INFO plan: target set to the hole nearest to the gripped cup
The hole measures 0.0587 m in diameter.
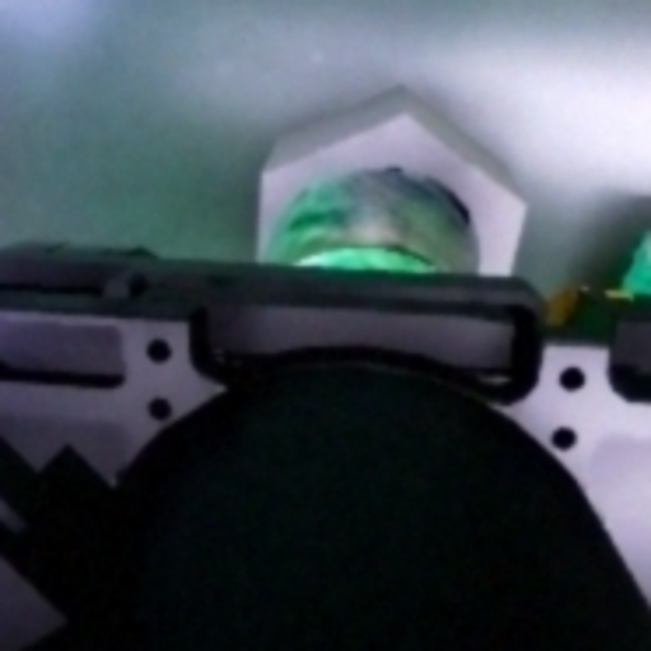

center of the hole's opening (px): (383, 260)
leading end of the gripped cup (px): (369, 268)
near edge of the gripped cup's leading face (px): (369, 166)
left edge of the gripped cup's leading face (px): (265, 268)
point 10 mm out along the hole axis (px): (383, 274)
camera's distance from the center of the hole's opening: 22.9 cm
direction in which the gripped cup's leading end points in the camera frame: [0.11, -0.48, 0.87]

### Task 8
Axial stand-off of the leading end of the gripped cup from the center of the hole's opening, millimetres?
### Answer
Can't tell exactly at this size: about 22 to 46 mm. A closer look would help.
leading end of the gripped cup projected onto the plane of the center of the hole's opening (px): (370, 235)

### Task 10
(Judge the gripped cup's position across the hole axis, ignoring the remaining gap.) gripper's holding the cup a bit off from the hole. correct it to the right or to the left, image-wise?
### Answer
to the right

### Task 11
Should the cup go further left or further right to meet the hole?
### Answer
right

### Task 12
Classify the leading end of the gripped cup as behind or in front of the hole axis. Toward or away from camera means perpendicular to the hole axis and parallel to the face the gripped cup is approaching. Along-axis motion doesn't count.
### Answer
in front

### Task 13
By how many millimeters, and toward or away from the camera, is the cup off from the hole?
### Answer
8.4 mm toward the camera.

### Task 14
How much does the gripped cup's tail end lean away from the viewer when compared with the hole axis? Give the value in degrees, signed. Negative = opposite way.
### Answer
1
